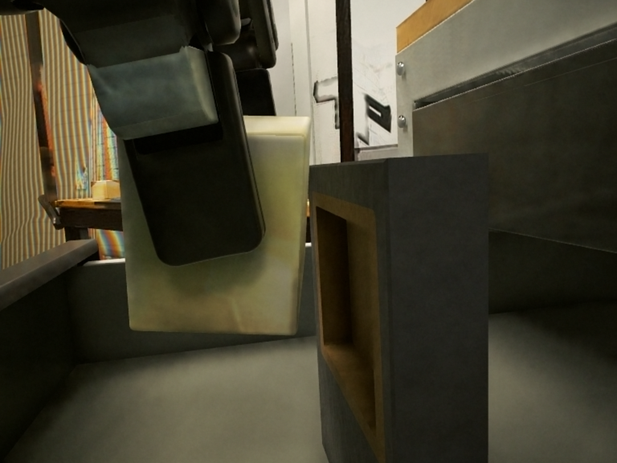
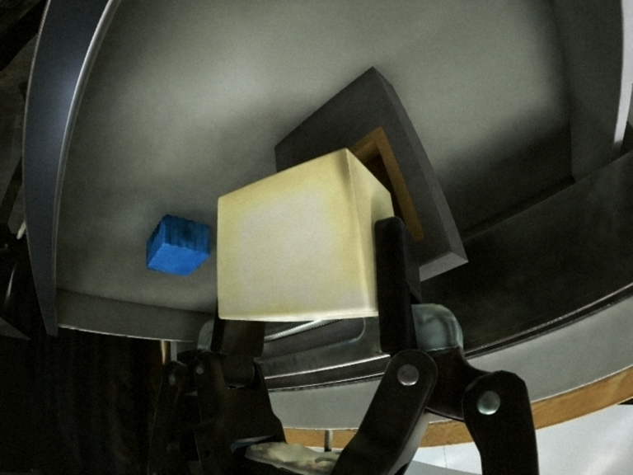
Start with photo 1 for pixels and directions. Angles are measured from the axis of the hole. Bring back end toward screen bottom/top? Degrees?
Toward screen bottom, 8°
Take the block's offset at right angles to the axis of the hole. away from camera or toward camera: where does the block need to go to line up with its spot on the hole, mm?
away from camera, 6.0 mm
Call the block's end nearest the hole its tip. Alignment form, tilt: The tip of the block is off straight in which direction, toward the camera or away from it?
The tip is off straight by 10° toward the camera.
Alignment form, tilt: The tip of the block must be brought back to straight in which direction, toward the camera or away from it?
The tip must be brought back 10° away from the camera.
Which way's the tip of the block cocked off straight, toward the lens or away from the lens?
Toward
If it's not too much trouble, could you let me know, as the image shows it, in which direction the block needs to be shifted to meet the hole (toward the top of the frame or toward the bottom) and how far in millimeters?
Toward the bottom of the frame, 25.6 mm
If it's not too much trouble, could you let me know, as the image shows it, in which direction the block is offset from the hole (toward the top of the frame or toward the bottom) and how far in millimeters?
Toward the top of the frame, 25.6 mm
